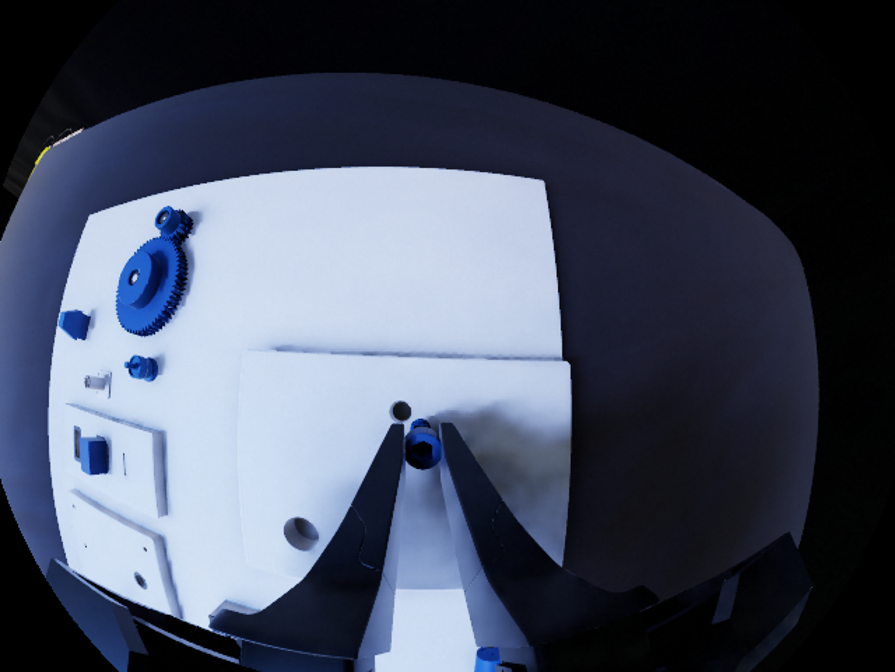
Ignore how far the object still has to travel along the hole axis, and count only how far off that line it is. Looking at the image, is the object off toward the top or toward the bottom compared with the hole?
It's off toward the bottom of the image.
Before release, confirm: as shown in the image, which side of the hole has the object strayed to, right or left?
Right
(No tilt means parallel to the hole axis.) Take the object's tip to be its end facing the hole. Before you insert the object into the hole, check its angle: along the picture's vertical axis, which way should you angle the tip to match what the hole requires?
Down
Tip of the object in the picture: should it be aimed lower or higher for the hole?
lower
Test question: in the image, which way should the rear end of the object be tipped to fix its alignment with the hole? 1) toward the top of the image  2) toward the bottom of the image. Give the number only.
1
